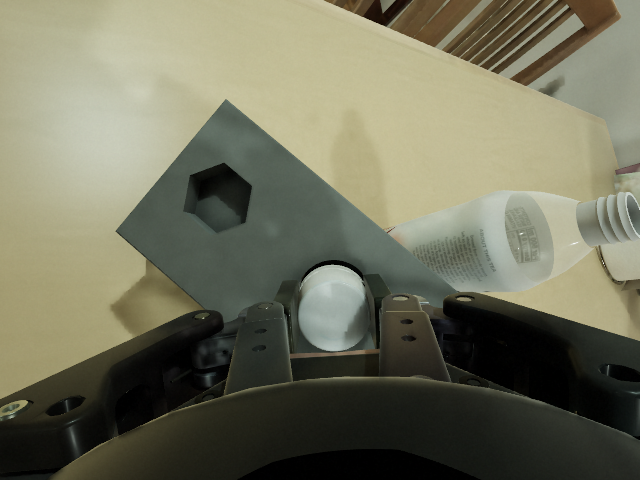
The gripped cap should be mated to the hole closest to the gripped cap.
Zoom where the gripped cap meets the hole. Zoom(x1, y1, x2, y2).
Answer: zoom(290, 210, 430, 350)
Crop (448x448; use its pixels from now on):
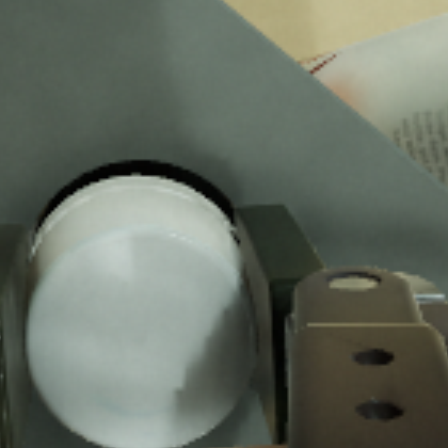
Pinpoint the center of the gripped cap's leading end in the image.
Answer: [136, 286]
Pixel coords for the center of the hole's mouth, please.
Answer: [140, 281]
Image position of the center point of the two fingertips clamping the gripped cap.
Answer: [136, 283]
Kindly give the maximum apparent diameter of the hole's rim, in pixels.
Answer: 244 px
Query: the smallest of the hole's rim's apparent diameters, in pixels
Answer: 240 px
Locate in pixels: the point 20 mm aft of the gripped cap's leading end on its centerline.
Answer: [140, 333]
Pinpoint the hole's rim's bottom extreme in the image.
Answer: [140, 403]
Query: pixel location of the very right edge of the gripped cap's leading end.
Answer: [250, 286]
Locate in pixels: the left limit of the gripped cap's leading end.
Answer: [23, 286]
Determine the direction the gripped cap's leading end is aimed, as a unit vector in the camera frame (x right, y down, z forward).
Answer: [0.02, -0.12, 0.99]
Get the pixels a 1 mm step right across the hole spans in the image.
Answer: 6.7
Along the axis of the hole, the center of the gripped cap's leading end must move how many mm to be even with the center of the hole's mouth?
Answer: Can't tell exactly from nearly end-on: probably 0 to 10 mm. A side view would settle it.
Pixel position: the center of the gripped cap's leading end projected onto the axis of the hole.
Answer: [140, 287]
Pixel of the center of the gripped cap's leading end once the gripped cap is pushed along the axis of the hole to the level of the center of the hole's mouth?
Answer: [136, 280]
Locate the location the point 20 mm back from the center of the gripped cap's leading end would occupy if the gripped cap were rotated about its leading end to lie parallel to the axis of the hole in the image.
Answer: [136, 310]
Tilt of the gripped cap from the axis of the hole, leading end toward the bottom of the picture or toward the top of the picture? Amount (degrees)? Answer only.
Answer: up, 8°
